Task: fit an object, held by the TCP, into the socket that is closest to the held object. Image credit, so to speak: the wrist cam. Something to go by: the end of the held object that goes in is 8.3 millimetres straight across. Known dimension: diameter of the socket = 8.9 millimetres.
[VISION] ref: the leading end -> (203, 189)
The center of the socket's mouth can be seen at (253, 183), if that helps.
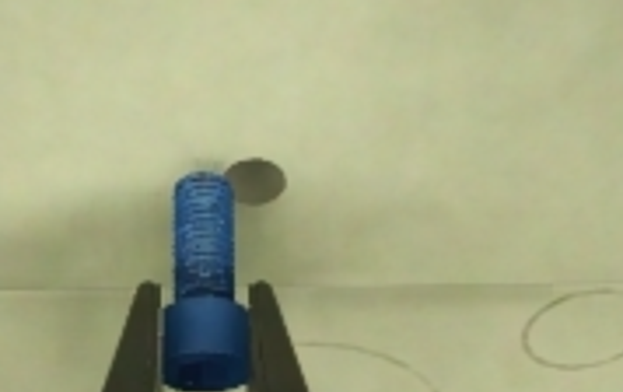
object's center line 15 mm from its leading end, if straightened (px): (203, 269)
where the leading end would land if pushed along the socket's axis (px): (203, 178)
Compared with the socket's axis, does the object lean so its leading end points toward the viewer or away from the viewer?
toward
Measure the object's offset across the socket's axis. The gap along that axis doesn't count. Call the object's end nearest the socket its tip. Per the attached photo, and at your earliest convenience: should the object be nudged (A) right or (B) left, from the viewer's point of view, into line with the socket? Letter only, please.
A
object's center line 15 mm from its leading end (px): (205, 282)
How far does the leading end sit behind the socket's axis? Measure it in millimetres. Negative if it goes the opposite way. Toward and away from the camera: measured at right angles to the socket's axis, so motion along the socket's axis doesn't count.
-1
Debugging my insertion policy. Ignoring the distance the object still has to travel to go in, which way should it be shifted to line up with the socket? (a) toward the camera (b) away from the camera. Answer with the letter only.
b
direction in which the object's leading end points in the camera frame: [-0.02, -0.89, 0.46]
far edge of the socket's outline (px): (253, 206)
